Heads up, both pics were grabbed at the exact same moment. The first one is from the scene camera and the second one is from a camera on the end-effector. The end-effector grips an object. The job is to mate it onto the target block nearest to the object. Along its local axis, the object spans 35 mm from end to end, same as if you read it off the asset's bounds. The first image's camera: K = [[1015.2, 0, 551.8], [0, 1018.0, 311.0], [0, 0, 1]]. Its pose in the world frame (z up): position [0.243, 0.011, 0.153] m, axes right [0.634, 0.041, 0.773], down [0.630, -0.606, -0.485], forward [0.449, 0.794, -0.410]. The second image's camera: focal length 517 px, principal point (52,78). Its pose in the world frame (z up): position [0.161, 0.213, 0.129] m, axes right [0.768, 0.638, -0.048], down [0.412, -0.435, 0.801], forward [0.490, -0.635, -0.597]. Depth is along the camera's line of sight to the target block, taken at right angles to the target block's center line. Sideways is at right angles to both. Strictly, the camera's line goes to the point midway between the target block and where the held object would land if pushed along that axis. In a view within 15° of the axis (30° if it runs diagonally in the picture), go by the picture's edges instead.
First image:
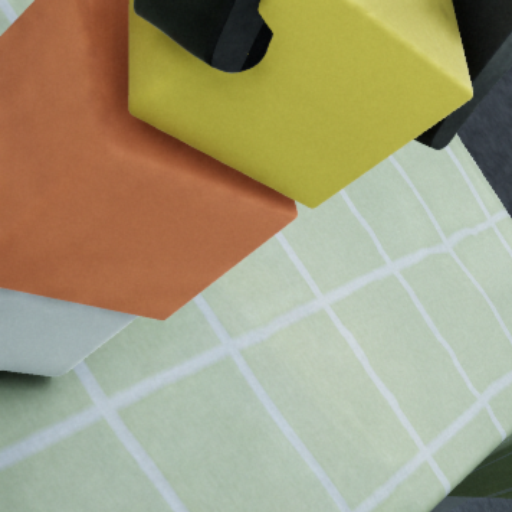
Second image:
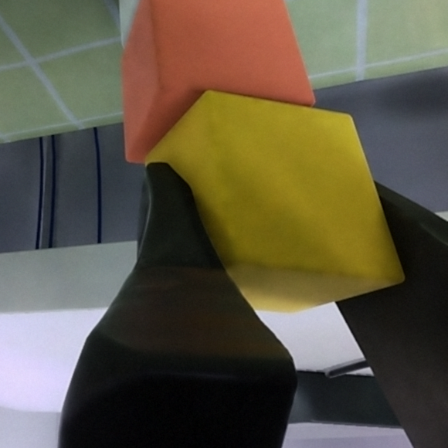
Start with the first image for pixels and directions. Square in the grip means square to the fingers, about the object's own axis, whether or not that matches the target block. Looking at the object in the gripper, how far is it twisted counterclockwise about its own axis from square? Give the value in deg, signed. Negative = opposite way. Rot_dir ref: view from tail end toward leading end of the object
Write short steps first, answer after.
Across its leading end, its midline runs from (125,29) to (304,135)
Square in the fingers, that would run from (127,48) to (300,118)
So it's rolled about 13° clockwise
Final answer: -13

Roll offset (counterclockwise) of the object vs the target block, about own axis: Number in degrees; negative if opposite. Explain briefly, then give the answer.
Across its leading end, its midline runs from (125,29) to (304,135)
Matched to the target block, that would run from (126,42) to (302,123)
So it's rolled about 9° clockwise
Final answer: -9

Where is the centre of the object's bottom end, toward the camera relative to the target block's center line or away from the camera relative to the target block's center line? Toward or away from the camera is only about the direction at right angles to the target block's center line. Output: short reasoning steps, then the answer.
The first image: leading end at (222,86), target block at (192,93)
The second image: leading end at (238,136), target block at (211,136)
Let g be the gap along the axis, d the offset away from the first image's camera, and s the offset downward in the first image
s ≈ 2.2 mm
In the first image it looks 4.0 mm out along the axis: 0.84 g + 0.54 d = 4.0
In the second image it looks 6.1 mm across the axis (right is positive): 0.9 d + 0.44 s = 6.1
Solving: g = 1.1 mm, d = 5.7 mm
Final answer: away

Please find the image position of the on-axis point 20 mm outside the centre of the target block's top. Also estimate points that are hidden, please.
(279,14)

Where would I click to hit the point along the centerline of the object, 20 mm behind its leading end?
(310,14)

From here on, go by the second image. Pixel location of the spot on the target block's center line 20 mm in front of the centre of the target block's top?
(224,215)

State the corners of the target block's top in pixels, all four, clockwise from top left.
(159,87), (319,102), (252,175), (124,163)

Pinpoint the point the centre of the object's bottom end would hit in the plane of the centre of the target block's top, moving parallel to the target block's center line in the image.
(238,132)

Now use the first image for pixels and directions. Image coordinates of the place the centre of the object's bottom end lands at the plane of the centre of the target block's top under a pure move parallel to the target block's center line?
(217,90)

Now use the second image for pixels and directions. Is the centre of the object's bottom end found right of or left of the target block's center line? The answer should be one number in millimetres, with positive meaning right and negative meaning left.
6.1

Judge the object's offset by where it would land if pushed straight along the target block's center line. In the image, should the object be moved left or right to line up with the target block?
Left
